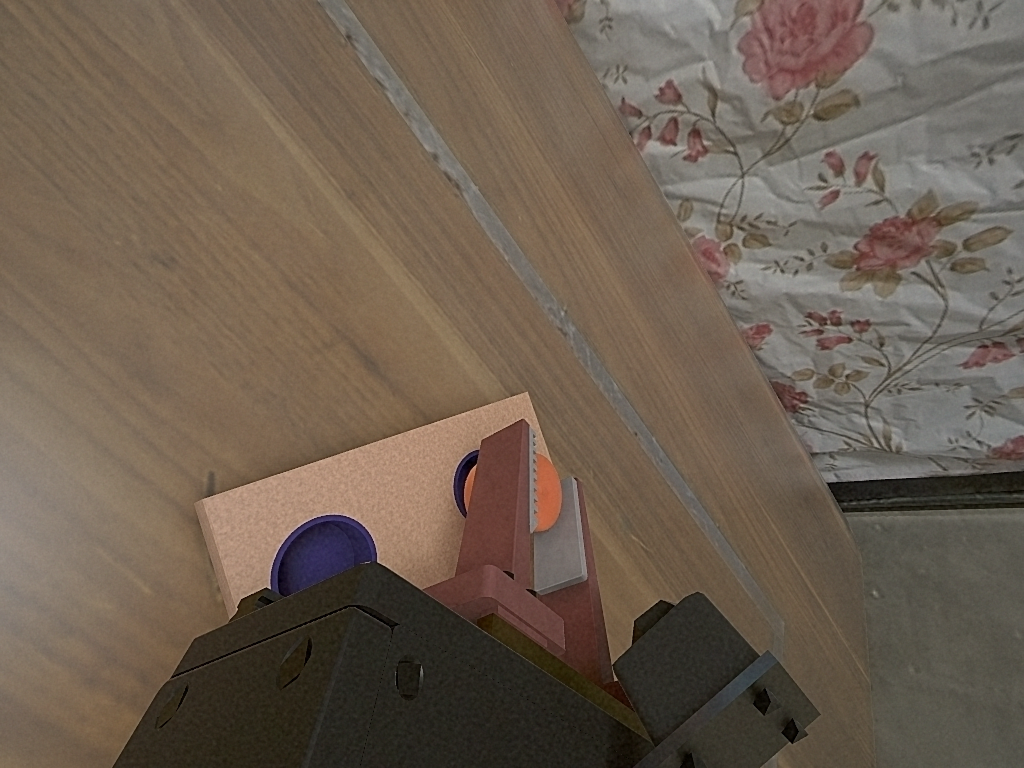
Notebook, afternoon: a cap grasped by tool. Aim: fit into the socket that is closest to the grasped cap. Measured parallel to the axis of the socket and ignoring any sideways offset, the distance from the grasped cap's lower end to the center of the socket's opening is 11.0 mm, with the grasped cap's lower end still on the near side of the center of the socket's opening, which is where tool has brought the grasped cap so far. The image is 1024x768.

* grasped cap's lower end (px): (489, 496)
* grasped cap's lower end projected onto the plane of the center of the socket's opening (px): (472, 498)
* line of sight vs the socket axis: 38 degrees
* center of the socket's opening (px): (485, 487)
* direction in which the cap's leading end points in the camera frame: [-0.76, 0.25, 0.60]
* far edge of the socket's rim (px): (510, 484)
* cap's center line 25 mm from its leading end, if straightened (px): (535, 491)
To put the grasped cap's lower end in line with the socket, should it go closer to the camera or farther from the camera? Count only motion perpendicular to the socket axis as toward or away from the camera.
farther
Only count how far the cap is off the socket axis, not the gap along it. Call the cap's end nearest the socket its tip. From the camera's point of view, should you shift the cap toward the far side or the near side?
The far side
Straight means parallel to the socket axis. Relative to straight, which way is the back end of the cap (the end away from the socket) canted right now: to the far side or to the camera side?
Far side
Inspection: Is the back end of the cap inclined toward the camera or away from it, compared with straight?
The back end is inclined 9° away from the camera.
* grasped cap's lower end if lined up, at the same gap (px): (502, 484)
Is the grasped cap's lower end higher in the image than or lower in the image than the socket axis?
lower
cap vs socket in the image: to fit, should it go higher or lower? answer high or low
high
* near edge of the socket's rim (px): (457, 490)
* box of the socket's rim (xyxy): [457, 453, 510, 522]
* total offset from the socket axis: 7.8 mm
